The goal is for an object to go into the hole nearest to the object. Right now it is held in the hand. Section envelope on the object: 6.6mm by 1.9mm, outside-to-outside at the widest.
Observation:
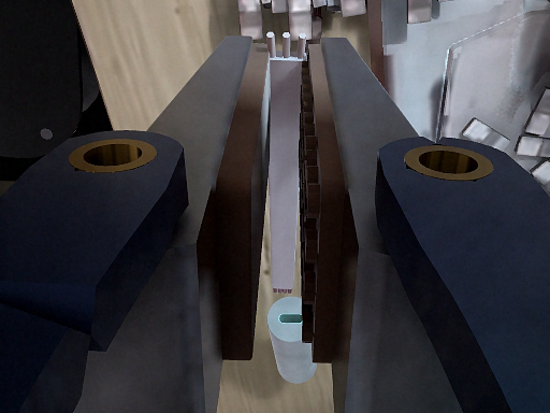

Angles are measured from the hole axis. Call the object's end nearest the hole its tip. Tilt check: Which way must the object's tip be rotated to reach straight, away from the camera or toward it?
The tip must be rotated 3.4° toward the camera.
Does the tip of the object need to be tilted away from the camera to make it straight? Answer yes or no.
no
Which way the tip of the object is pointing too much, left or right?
It points too much to the left.
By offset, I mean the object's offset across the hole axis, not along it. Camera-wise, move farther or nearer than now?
Nearer
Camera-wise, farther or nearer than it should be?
Farther
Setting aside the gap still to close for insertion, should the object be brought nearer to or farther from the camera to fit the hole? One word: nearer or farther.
nearer
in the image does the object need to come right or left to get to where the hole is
right
